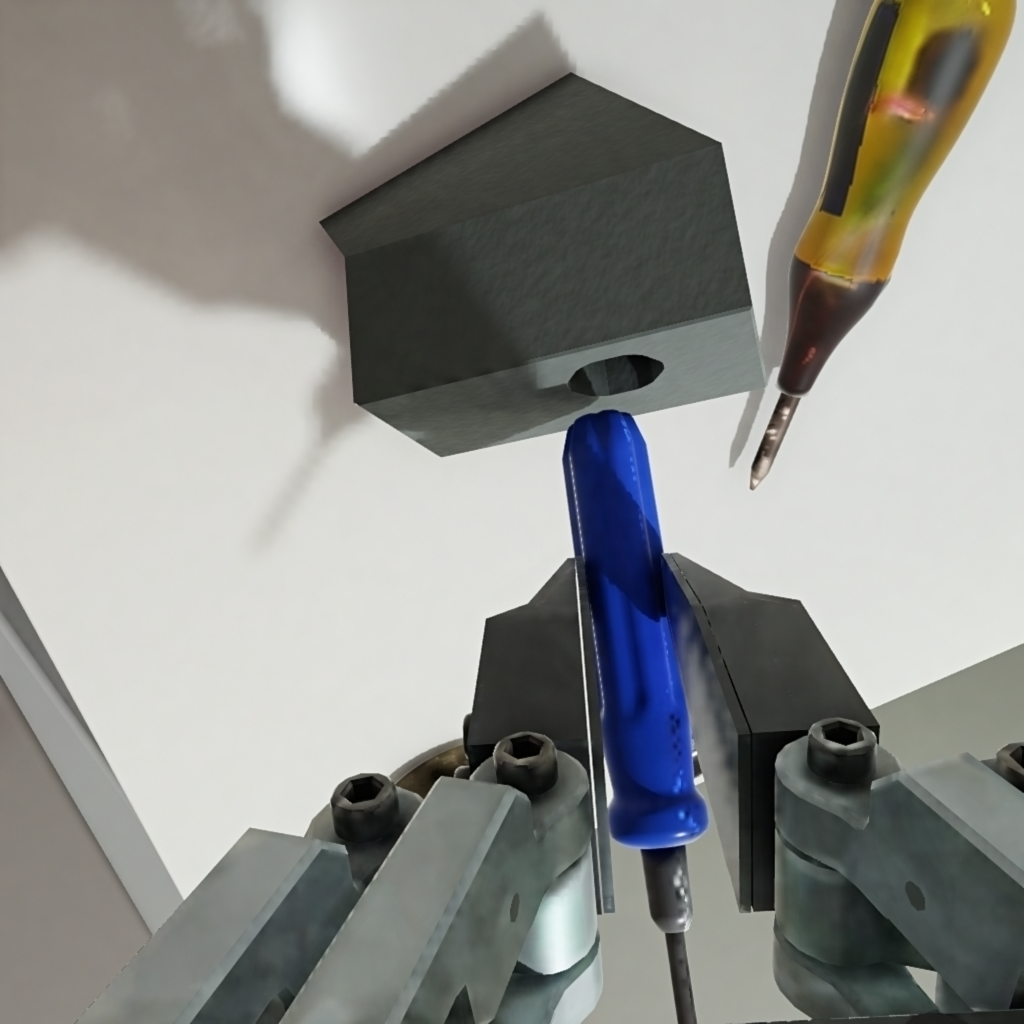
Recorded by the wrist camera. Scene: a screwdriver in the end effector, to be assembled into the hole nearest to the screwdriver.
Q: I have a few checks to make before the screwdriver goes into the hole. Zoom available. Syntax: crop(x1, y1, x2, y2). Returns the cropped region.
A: crop(390, 340, 790, 740)
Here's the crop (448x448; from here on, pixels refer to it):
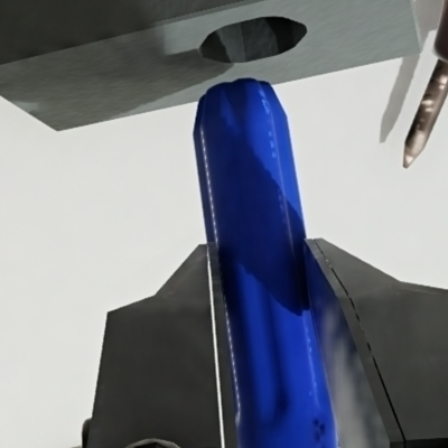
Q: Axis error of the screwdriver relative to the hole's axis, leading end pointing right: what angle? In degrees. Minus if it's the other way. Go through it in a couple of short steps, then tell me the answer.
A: Leading end at (234, 87)
30 mm back along its center line: (263, 286)
If it were straight, that would be at (261, 285)
The difference has a component of 1.9 px right
At about 7.11 px/mm, that's 1.9 / 7.11 = 0.3 mm
Its back end leans asin(0.3 / 30) = 1° that way, so its leading end points left
=> -1
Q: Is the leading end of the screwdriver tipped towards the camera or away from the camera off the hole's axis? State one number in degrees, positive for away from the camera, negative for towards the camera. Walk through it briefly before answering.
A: Leading end at (234, 87)
30 mm back along its center line: (263, 286)
If it were straight, that would be at (261, 285)
The difference has a component of 0.6 px away from the camera
At about 1.01 px/mm, that's 0.6 / 1.01 = 0.6 mm
Its back end leans asin(0.6 / 30) = 1° that way, so its leading end points towards the camera
=> -1
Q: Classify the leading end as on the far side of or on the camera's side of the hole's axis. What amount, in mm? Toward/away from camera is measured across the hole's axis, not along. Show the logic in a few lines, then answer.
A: Leading end at (234, 87), hole at (252, 41)
Gap along the axis ≈ 5.7 mm
Pushed straight in, it lands at (229, 51)
Its miss has a component of 6.8 px away from the camera
Scale that way ≈ 2.55 px/mm
Offset = 6.8 / 2.55 = 2.7 mm
=> 2.7 mm to the far side
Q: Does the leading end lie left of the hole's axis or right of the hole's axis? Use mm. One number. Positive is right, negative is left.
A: -3.5
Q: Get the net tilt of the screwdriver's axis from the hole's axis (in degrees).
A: 1
